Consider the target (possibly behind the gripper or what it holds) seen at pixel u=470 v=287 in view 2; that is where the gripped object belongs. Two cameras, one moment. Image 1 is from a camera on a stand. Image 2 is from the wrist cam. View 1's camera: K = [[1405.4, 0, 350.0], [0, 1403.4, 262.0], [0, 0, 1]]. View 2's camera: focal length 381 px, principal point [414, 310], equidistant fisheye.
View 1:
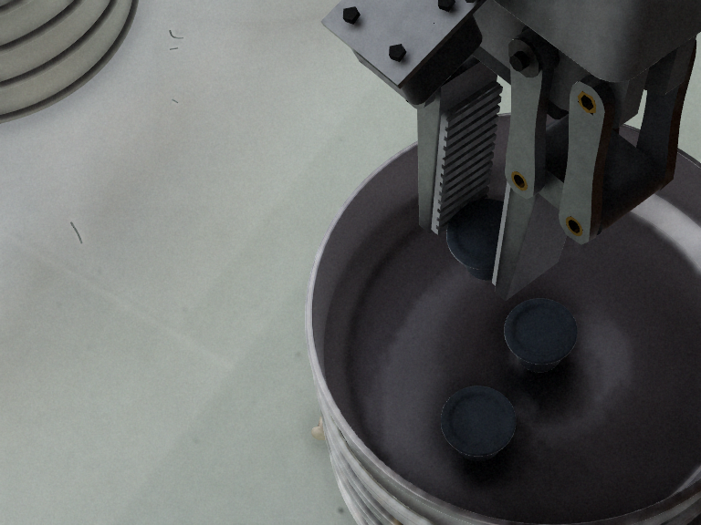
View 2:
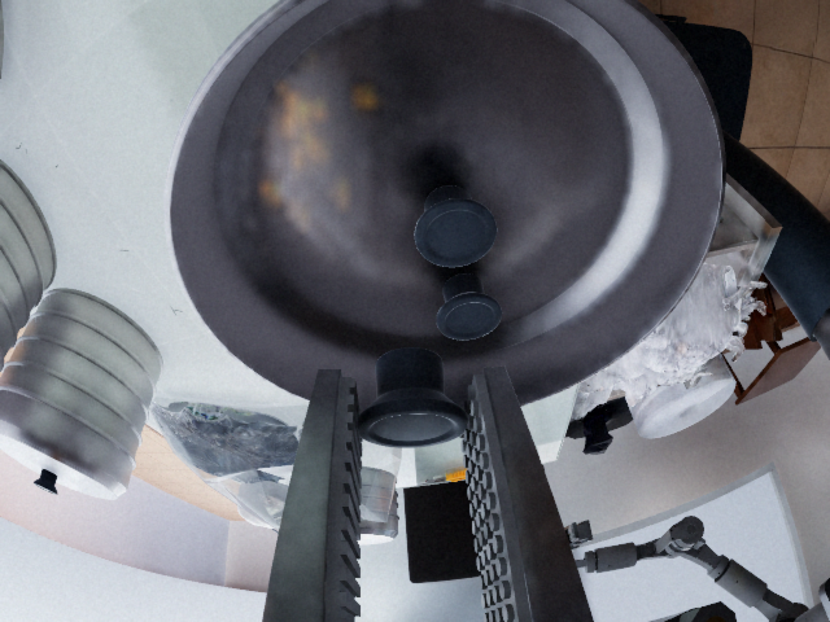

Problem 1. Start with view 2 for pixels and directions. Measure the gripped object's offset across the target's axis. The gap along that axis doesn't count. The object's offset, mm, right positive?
-18.0 mm

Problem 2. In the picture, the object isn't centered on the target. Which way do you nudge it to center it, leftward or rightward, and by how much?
Rightward, 18.0 mm

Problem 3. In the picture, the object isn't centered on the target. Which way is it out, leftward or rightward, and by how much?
Leftward, 18.0 mm

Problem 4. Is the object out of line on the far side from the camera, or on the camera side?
On the far side from the camera, 5.0 mm.

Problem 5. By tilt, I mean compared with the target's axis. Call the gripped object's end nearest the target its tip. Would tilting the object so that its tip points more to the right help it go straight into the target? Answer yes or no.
no

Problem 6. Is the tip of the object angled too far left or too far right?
Too far right

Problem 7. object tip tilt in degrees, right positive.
2

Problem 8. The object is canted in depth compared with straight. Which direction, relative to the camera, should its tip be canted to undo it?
Away from the camera
